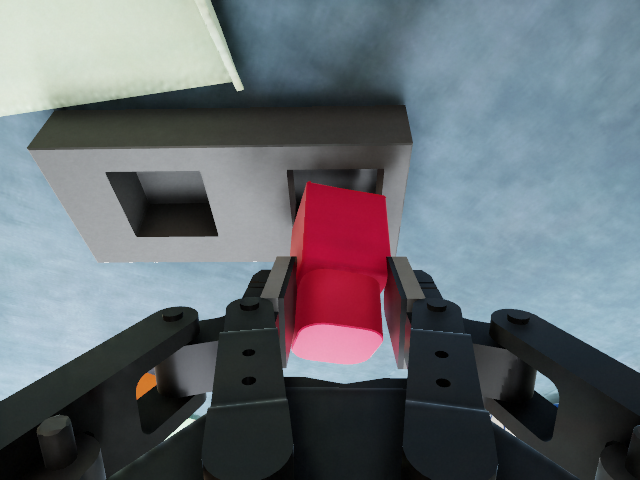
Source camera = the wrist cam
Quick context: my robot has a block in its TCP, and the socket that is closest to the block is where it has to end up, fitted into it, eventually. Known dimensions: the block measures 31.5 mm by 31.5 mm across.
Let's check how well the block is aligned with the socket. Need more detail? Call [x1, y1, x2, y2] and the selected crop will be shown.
[180, 90, 440, 350]
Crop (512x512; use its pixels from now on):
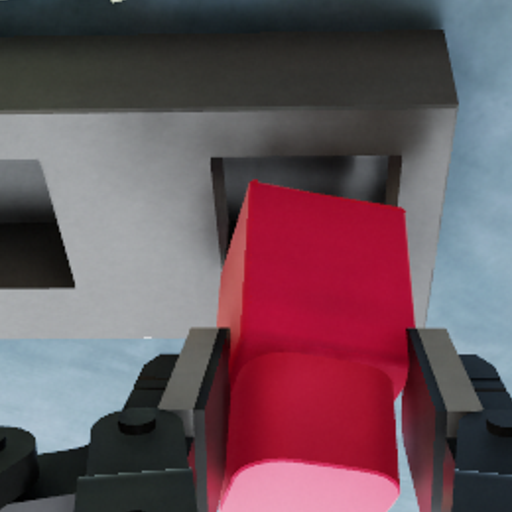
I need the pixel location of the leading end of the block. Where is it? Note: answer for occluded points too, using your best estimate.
(308, 245)
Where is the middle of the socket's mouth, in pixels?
(306, 226)
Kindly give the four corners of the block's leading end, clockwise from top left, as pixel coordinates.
(250, 177), (406, 207), (357, 302), (219, 278)
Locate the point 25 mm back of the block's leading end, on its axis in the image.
(308, 343)
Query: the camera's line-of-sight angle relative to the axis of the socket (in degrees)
43.5
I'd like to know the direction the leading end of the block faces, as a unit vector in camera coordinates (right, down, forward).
[0.02, -0.78, 0.62]
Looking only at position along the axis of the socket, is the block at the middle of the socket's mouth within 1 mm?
No
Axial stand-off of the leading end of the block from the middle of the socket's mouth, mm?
4.0 mm
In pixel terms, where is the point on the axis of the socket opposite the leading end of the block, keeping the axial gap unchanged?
(306, 239)
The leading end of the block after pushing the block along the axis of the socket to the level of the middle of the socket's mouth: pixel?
(308, 231)
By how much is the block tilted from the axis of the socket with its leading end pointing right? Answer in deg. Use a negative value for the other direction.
0.6
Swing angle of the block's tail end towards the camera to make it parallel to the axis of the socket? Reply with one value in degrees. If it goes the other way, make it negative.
3.6
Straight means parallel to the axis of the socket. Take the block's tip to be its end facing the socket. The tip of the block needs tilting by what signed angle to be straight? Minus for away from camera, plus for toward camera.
-3.6°
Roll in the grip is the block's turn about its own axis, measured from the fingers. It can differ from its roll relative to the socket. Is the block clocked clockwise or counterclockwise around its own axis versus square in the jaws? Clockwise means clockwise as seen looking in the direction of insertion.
Clockwise
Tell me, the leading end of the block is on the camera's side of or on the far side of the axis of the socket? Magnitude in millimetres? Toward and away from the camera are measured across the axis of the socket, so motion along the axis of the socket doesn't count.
1.5 mm to the far side
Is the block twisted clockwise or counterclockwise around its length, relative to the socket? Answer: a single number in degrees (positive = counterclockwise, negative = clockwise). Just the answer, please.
-15.5
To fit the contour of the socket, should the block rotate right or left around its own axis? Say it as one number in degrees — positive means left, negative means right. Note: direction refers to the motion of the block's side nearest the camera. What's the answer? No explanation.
15.5
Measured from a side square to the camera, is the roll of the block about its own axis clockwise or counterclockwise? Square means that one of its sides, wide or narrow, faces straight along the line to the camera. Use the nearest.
Clockwise
